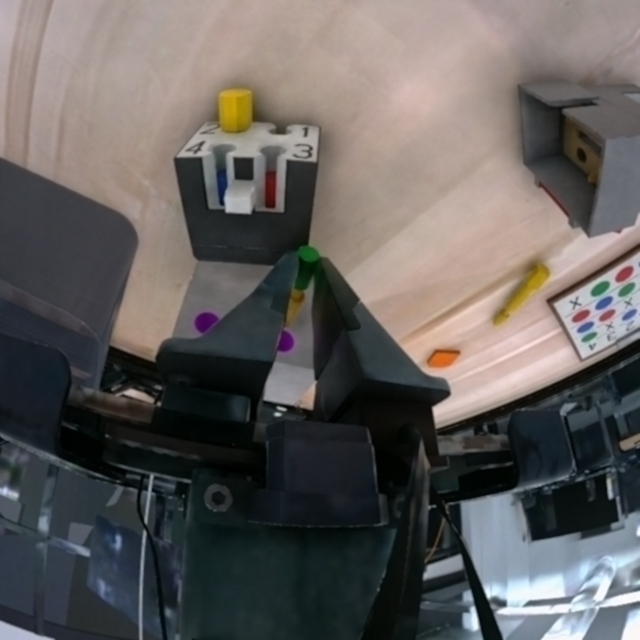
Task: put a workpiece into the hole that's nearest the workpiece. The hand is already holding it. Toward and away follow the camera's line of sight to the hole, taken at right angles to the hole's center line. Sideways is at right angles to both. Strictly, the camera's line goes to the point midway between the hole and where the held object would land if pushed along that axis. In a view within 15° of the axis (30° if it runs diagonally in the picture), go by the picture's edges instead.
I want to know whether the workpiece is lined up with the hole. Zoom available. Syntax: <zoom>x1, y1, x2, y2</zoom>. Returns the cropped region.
<zoom>230, 280, 330, 380</zoom>
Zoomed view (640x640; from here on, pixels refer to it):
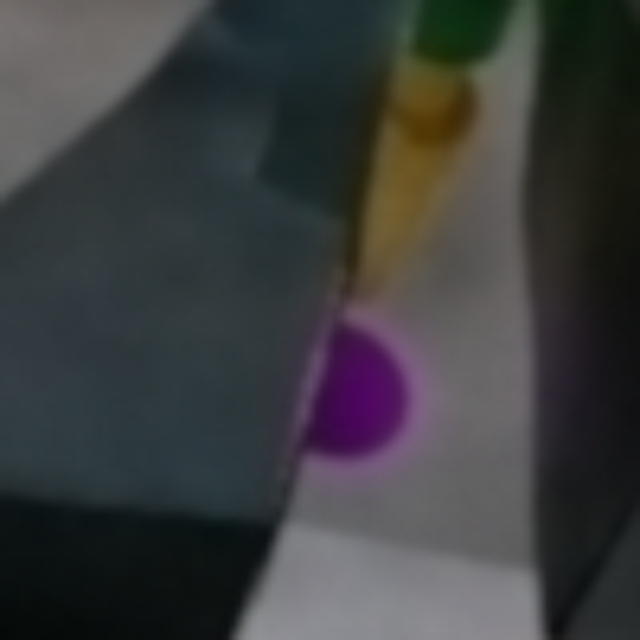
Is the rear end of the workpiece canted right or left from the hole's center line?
left
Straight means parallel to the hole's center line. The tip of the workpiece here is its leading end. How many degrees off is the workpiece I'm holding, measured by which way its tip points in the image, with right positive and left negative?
6°
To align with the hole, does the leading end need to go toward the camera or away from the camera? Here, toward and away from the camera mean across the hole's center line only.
toward
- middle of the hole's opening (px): [331, 387]
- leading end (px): [358, 295]
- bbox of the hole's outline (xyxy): [260, 324, 401, 453]
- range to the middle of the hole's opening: 17.3 cm
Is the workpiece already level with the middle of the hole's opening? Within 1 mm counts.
yes
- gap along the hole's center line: 0.8 mm
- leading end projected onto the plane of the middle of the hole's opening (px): [355, 300]
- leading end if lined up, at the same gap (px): [334, 382]
